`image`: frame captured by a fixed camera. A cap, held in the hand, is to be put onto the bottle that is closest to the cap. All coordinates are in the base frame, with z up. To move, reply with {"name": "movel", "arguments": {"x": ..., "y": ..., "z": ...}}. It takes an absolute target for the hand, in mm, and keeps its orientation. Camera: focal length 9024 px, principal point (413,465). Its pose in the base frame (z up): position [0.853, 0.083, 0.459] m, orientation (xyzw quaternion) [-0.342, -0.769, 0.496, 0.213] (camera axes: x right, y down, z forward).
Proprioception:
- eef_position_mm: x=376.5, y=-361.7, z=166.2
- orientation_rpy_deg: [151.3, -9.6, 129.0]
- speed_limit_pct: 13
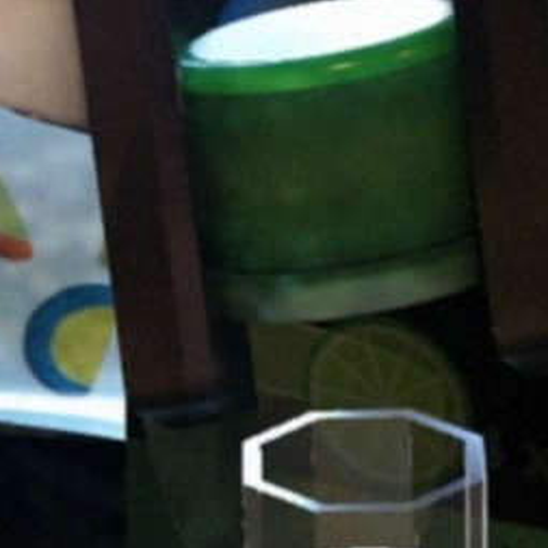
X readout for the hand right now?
376.5 mm
